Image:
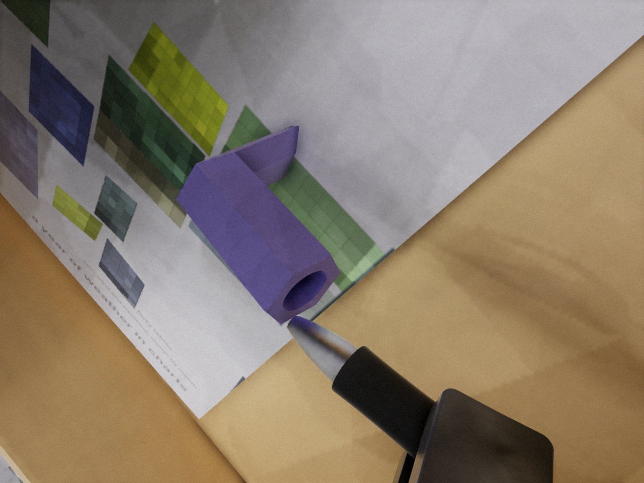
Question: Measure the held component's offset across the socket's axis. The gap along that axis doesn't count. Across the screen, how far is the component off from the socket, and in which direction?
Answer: 6.9 mm to the left
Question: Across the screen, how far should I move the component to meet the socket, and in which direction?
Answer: 6.9 mm to the right
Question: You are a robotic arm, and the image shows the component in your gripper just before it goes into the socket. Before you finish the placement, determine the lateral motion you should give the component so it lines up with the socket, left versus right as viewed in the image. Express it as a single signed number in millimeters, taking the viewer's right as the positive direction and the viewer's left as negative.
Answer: +6.9 mm
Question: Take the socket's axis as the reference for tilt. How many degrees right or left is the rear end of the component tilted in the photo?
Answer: 11° right.
